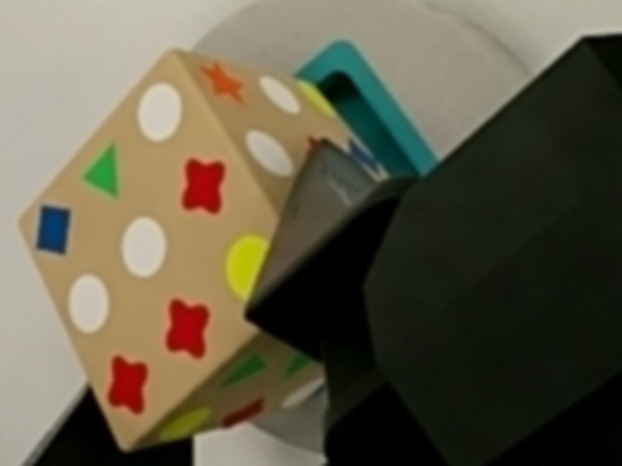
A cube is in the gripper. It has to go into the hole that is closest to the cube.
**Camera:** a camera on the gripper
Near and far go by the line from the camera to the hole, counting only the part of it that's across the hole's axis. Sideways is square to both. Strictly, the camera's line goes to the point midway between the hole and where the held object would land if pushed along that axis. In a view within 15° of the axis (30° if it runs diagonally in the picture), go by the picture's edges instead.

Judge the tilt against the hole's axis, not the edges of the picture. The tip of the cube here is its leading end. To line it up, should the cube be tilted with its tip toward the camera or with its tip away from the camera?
Tilt it 3° with its tip away from the camera.

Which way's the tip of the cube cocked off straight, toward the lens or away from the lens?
Toward

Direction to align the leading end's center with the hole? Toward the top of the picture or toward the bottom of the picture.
up

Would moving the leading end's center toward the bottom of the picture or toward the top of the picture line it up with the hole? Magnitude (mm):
up, 3.5 mm

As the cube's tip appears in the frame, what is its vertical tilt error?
Tip tilted down

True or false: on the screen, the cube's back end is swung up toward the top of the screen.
True

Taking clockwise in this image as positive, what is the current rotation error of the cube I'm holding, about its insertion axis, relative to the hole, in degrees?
-8°

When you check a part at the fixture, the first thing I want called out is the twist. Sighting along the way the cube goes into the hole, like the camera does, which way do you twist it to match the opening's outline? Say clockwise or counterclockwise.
clockwise

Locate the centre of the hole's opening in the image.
(322, 222)

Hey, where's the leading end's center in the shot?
(307, 242)

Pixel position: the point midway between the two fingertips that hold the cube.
(246, 231)

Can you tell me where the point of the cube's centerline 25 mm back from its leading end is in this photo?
(244, 244)

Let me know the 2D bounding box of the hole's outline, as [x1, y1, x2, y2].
[188, 60, 480, 379]

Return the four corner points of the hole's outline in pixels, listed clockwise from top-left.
(188, 195), (338, 60), (480, 254), (306, 379)

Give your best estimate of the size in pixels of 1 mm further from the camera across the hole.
3.5

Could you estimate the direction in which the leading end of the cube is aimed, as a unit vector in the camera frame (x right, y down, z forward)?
[0.55, 0.11, 0.83]

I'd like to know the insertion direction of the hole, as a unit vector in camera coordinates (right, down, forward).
[0.45, -0.03, 0.89]

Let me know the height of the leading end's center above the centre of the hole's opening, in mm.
11.2 mm

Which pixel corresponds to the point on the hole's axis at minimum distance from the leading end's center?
(302, 229)

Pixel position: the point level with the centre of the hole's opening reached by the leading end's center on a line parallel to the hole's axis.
(327, 235)

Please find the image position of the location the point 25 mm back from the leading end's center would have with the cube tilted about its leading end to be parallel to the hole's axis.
(255, 262)
